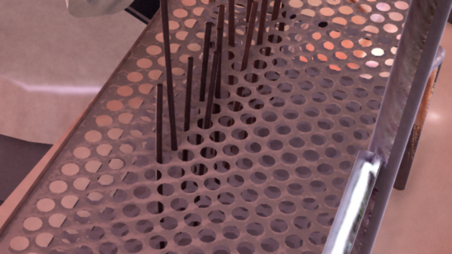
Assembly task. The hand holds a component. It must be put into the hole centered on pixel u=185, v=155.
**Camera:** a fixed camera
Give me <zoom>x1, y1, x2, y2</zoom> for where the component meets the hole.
<zoom>140, 90, 240, 190</zoom>
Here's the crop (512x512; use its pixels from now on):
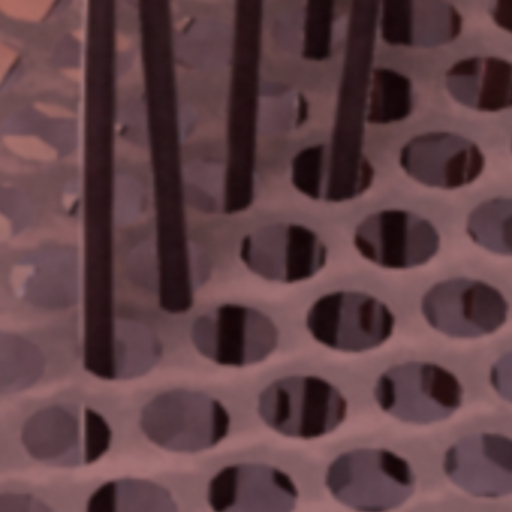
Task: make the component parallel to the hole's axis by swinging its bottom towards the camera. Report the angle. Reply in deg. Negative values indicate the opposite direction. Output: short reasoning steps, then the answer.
If it were straight, the component would be seen about 46° from end-on
It's seen about 51° from end-on
Its rear end leans 51 - 46 = 5° away from the camera, so its bottom points towards the camera
Answer: -5
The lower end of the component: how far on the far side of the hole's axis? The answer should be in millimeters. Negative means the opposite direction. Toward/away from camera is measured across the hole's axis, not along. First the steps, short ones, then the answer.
Bottom at (176, 302), hole at (234, 335)
Gap along the axis ≈ 0.3 mm
Pushed straight in, it lands at (176, 304)
Its miss has a component of 28.4 px away from the camera
Scale that way ≈ 7.61 px/mm
Offset = 28.4 / 7.61 = 3.7 mm
Answer: 3.7
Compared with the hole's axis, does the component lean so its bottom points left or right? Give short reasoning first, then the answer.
Bottom at (176, 302)
20 mm back along its center line: (163, 127)
If it were straight, that would be at (182, 140)
The difference has a component of 19.6 px left
At about 11.21 px/mm, that's 19.6 / 11.21 = 1.7 mm
Its rear end leans asin(1.7 / 20) = 5° that way, so its bottom points right
Answer: Right
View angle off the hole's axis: 46 degrees
